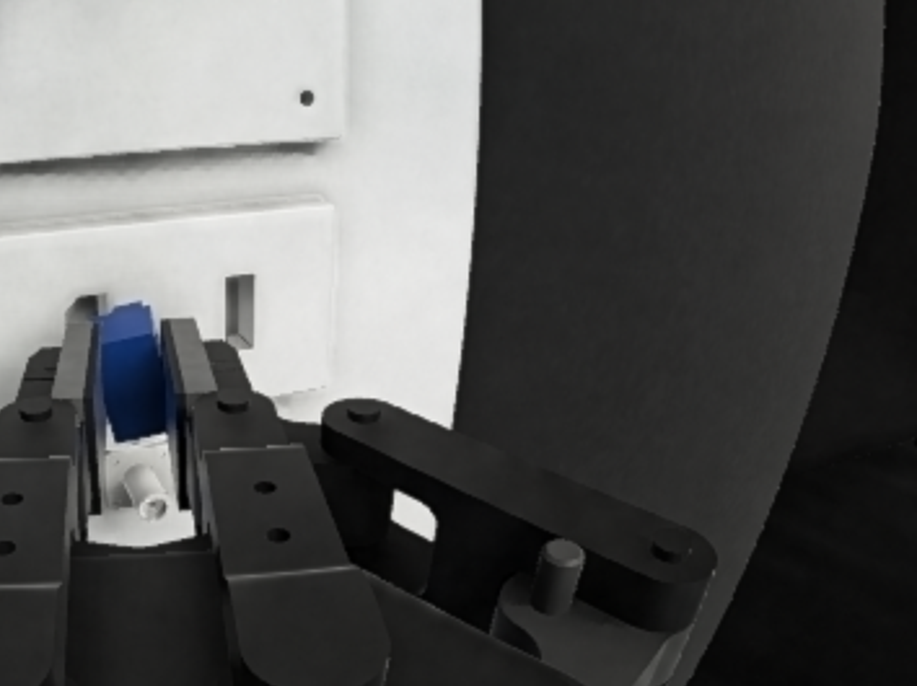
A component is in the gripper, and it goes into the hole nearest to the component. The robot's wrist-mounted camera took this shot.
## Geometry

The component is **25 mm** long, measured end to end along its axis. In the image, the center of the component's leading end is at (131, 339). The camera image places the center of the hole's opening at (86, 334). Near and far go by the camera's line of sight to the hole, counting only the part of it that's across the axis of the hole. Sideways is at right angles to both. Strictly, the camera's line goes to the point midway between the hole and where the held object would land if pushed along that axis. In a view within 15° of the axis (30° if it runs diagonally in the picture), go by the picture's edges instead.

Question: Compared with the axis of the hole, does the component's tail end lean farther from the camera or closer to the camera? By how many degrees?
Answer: Closer, 7 deg
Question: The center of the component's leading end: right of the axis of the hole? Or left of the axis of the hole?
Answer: Right
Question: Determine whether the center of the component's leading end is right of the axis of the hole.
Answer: Yes
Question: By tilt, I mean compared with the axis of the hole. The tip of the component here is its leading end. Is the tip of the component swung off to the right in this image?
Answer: Yes.
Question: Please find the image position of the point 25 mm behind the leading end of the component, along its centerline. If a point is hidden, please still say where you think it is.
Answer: (133, 389)
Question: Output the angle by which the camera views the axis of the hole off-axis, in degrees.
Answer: 24 deg
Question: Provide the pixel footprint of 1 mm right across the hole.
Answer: 4.4
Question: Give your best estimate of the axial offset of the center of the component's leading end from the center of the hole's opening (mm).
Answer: 10.8 mm
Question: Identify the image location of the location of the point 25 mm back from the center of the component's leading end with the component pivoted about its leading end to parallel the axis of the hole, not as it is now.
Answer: (164, 387)
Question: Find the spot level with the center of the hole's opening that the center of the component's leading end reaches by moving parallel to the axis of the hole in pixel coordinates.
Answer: (120, 322)
